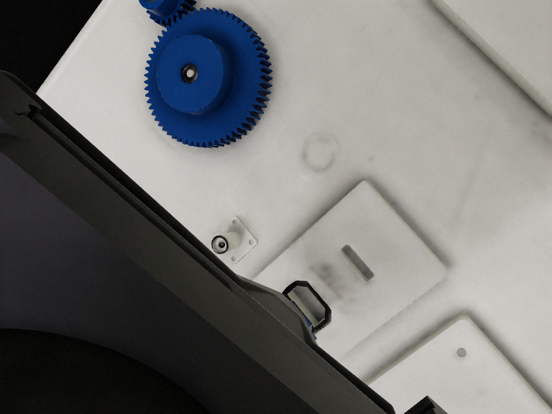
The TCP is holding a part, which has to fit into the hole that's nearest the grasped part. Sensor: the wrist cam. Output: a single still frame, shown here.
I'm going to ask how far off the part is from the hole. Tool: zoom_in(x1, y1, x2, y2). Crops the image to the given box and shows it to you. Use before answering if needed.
zoom_in(260, 270, 360, 370)
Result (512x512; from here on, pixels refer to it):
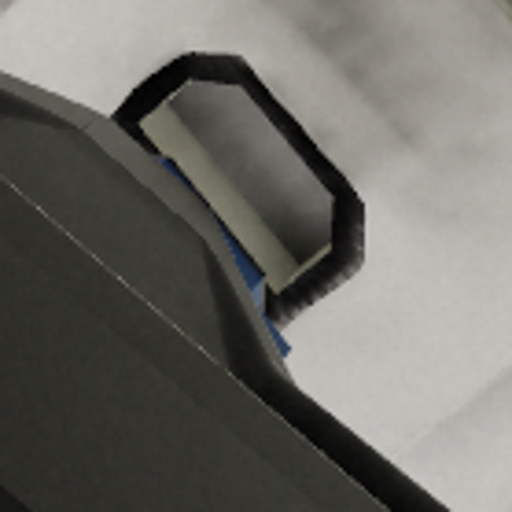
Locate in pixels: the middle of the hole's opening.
[245, 176]
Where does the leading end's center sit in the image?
[175, 251]
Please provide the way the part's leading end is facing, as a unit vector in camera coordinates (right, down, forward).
[0.29, 0.02, 0.96]
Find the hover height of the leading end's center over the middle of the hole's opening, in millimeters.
20.7 mm
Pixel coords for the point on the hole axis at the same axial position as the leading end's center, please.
[168, 248]
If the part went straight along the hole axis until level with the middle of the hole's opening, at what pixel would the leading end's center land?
[251, 178]
